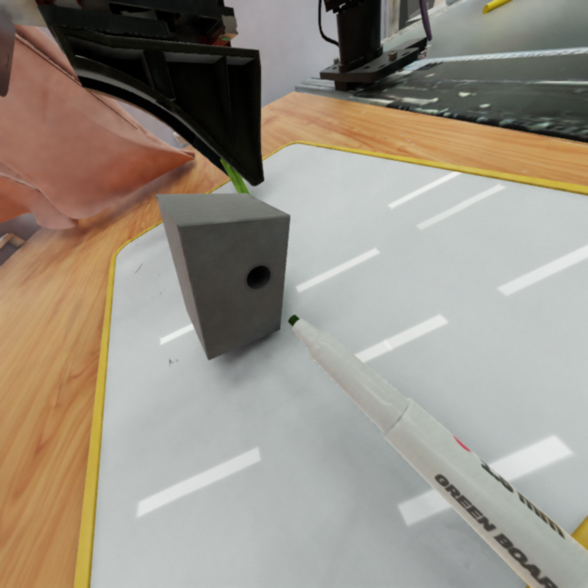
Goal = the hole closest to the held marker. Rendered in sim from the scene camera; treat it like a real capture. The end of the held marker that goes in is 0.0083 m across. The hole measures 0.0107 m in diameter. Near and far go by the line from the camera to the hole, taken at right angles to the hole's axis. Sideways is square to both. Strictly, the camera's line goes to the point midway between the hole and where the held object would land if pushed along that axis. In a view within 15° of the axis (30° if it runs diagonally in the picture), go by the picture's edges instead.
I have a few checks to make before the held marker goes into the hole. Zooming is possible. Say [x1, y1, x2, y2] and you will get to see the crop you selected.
[140, 170, 390, 420]
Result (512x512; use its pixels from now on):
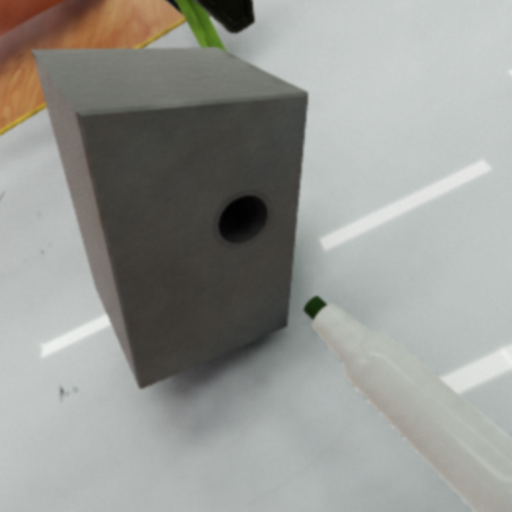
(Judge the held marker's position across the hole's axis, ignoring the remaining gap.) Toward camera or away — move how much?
7 mm away from the camera.
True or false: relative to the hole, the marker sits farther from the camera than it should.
False
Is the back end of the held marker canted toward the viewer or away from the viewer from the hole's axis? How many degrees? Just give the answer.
11° away
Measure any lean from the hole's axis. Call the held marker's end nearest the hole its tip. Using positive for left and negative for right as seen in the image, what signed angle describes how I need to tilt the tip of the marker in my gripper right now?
-3°
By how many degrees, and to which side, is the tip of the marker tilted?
3° to the left
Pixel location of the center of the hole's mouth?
[243, 220]
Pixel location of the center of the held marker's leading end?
[311, 304]
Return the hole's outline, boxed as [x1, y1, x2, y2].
[218, 195, 267, 243]
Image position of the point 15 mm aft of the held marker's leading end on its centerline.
[393, 380]
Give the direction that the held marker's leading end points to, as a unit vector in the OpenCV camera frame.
[-0.68, -0.57, 0.46]
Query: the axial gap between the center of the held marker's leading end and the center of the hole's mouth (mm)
30
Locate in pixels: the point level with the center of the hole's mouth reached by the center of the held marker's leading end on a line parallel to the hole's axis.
[217, 206]
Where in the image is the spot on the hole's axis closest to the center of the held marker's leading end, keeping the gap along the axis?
[337, 313]
